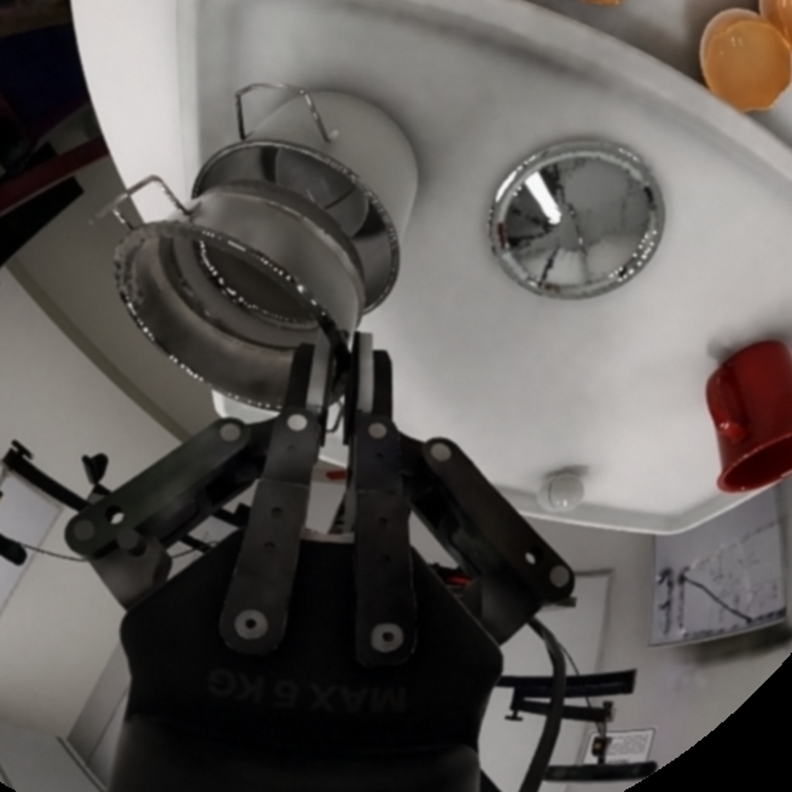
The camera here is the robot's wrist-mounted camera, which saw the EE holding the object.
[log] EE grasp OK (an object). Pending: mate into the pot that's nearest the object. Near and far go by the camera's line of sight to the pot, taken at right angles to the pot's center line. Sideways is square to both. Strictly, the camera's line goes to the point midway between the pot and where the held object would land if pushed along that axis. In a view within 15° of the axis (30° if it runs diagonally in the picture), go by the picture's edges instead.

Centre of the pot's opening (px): [286, 244]
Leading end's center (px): [274, 259]
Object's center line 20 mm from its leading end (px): [253, 291]
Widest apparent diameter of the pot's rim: 211 px
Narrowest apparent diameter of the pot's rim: 151 px
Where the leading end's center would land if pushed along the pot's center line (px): [277, 254]
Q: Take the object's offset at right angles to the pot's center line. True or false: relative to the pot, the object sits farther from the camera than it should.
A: True
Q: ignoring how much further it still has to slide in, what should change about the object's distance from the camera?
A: make it closer
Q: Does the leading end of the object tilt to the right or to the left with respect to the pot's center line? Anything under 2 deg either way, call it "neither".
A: neither
